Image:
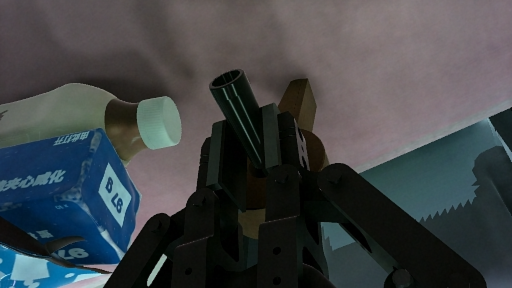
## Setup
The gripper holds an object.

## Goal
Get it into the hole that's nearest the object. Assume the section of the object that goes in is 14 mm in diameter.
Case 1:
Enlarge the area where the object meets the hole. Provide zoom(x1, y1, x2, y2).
zoom(150, 58, 380, 288)
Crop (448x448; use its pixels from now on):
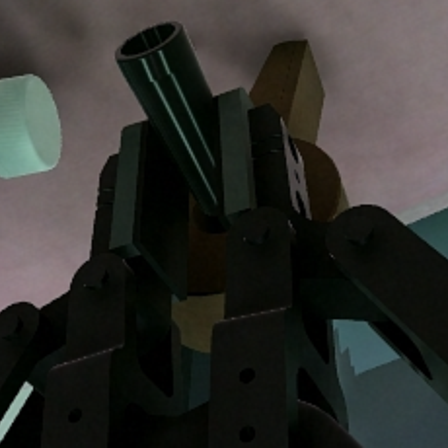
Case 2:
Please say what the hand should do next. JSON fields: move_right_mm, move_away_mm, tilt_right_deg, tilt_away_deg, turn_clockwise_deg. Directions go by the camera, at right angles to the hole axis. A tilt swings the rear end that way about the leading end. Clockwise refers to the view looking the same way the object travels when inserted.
{"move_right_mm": -0.4, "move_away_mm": 13.7, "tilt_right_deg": 2, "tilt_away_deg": -6, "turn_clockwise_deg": 0}
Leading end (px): (225, 199)
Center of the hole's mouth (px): (227, 206)
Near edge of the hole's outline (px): (236, 228)
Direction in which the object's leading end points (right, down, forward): [0.39, 0.79, 0.48]
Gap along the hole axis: 12.7 mm
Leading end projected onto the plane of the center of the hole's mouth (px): (242, 236)
